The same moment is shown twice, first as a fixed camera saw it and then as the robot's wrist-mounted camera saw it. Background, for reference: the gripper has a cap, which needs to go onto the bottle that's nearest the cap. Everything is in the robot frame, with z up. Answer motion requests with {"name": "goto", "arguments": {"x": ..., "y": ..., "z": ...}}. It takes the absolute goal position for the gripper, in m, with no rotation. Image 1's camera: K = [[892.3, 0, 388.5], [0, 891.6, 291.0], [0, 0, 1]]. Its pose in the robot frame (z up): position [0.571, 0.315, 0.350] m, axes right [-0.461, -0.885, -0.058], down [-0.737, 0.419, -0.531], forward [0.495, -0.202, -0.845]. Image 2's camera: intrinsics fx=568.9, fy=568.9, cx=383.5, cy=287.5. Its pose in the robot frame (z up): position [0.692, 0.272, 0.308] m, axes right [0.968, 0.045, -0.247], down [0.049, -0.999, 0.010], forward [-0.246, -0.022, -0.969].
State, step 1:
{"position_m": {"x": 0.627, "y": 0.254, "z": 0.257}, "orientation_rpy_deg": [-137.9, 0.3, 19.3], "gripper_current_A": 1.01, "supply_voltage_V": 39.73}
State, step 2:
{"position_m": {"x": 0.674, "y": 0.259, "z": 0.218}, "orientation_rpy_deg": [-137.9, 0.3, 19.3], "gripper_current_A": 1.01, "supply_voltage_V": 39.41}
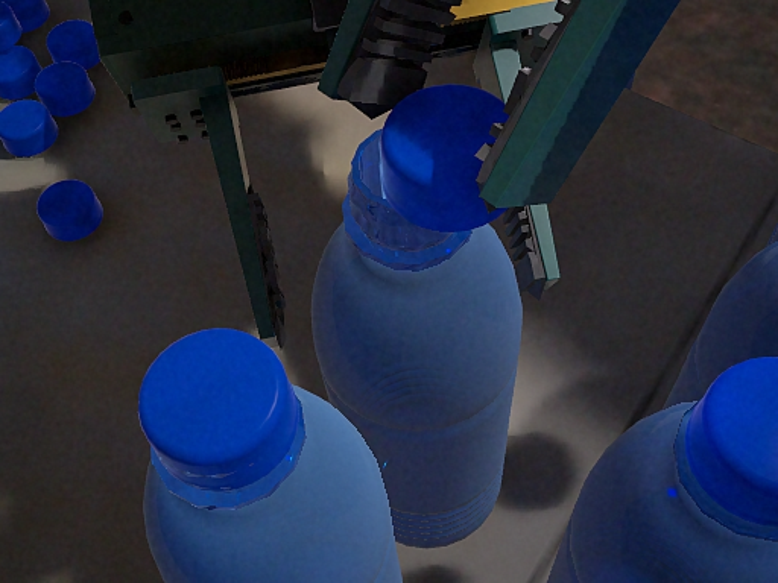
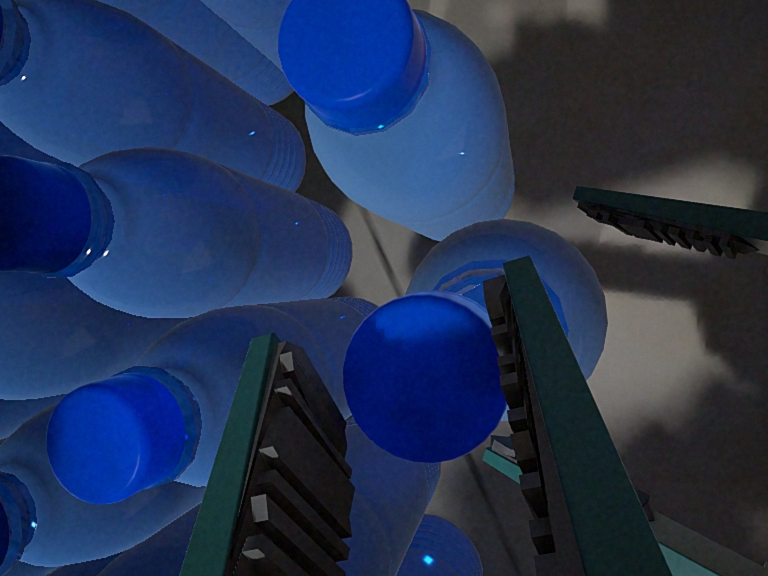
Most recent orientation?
[-137.9, 0.3, 19.3]

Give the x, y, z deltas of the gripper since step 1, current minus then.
{"x": 0.047, "y": 0.005, "z": -0.039}
